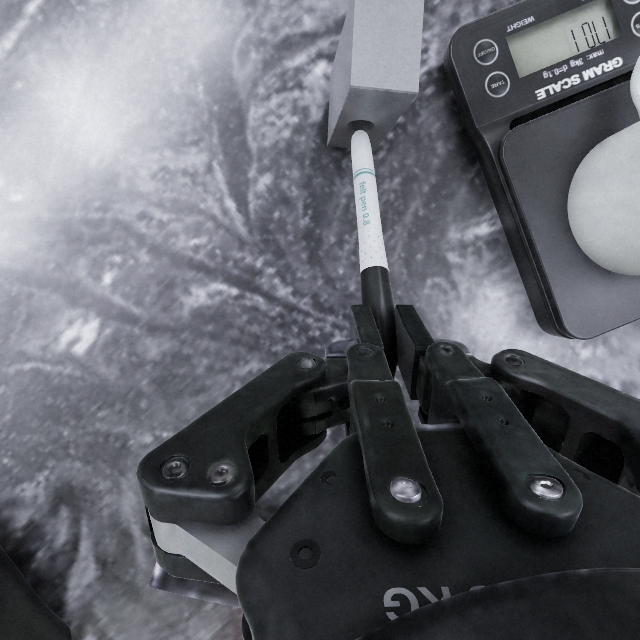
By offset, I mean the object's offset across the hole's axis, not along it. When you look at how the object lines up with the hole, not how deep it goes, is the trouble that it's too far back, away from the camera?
Yes
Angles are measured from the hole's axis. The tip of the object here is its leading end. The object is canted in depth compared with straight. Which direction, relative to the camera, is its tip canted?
Away from the camera
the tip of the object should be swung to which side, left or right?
right
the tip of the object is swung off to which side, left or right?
left
